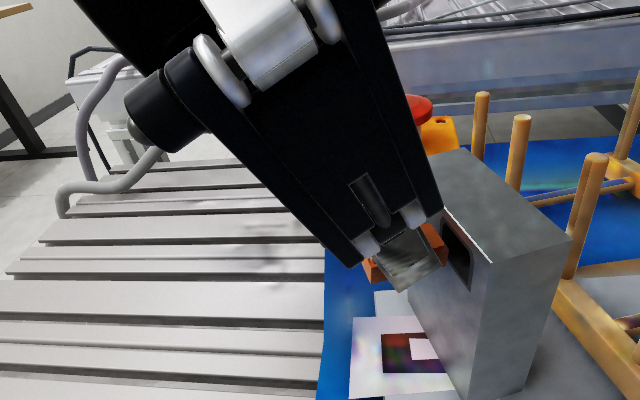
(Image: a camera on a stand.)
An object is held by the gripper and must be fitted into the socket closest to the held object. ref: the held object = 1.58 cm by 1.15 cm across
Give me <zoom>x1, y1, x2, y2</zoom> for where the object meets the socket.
<zoom>360, 190, 500, 330</zoom>
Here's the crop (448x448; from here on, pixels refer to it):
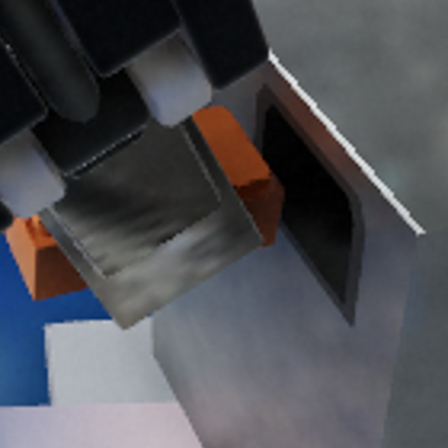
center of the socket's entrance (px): [303, 197]
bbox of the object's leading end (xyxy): [219, 106, 285, 240]
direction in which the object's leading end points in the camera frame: [0.97, -0.19, 0.14]
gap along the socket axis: 2.9 mm
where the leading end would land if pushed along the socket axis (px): [273, 162]
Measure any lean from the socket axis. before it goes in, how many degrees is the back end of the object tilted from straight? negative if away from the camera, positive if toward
+3°
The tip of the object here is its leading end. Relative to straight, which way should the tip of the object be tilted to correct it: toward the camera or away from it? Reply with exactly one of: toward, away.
toward
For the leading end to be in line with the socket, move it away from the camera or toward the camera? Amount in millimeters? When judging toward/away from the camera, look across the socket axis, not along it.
5.5 mm toward
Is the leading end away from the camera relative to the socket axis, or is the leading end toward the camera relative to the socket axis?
away
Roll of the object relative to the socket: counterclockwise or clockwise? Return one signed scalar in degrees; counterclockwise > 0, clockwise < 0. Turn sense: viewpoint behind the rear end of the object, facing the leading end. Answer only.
-3
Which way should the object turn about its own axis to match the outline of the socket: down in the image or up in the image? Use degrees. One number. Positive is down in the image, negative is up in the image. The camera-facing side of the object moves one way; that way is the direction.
-3
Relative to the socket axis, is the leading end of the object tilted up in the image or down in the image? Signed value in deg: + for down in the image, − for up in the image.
+3
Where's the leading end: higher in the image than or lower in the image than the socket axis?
higher
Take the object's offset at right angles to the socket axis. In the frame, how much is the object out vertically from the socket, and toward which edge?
5.1 mm, toward the top edge
